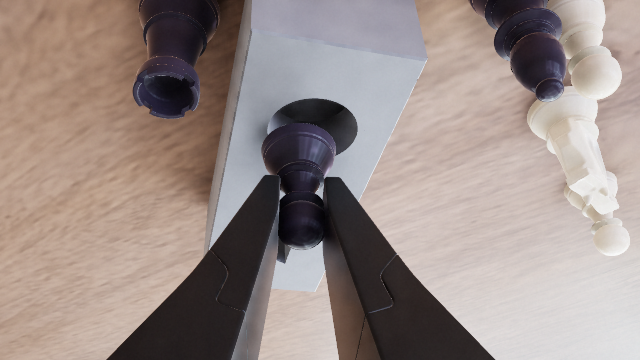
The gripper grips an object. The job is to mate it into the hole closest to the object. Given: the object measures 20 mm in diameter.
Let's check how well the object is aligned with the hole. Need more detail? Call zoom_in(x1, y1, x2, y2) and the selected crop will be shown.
zoom_in(170, 50, 430, 310)
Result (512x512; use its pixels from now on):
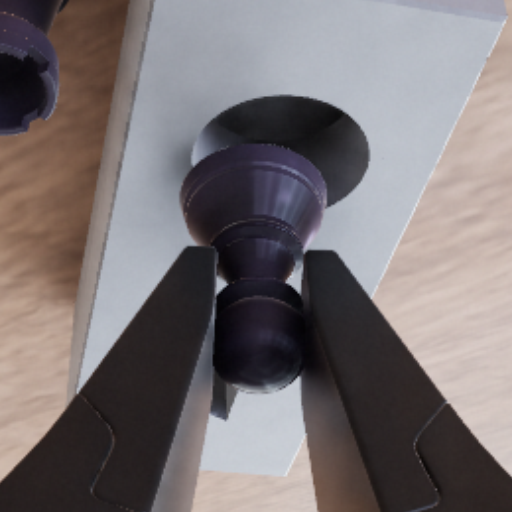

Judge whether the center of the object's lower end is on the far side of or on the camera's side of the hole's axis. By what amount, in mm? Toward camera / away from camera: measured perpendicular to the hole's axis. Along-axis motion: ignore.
Far side, 3.3 mm

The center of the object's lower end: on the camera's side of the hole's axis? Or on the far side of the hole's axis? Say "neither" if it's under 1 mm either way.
Far side

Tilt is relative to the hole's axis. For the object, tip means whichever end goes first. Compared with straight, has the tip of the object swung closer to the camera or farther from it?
farther

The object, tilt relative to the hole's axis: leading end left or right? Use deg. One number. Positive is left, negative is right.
0

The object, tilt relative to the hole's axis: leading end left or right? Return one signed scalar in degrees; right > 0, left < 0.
0

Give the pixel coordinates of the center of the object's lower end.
(253, 197)

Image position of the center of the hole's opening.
(281, 160)

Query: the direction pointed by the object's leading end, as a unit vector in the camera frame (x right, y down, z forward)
[-0.05, -0.73, 0.68]

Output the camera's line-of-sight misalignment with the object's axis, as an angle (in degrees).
44°

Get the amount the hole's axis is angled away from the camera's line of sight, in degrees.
47°

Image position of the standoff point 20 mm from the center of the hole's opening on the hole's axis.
(287, 275)

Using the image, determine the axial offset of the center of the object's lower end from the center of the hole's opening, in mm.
3.7 mm

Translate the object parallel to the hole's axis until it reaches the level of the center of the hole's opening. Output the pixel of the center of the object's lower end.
(252, 177)
